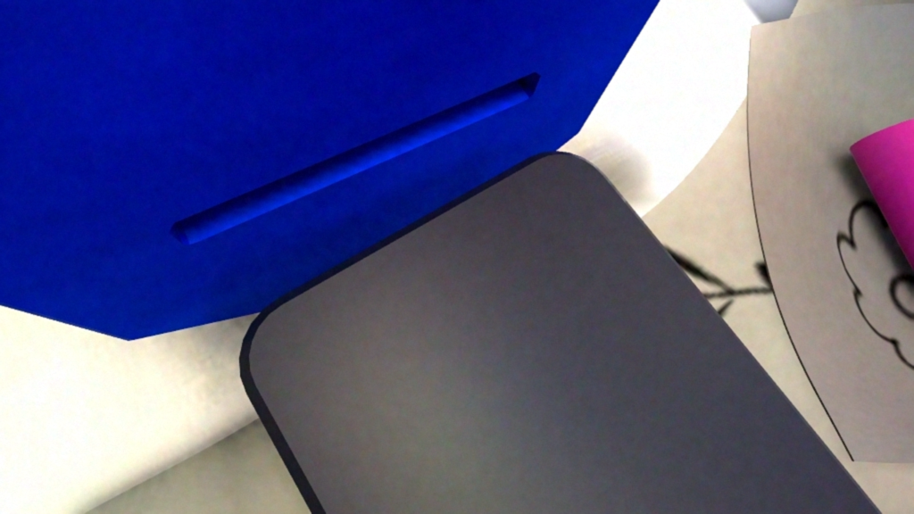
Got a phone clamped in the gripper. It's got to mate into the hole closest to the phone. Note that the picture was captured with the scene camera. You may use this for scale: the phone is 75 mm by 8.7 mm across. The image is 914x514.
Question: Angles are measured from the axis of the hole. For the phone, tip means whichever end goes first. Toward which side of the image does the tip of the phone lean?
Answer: Left

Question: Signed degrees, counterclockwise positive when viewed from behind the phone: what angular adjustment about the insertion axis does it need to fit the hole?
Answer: +2

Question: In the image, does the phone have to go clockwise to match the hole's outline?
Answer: No.

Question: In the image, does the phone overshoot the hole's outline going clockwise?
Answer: Yes.
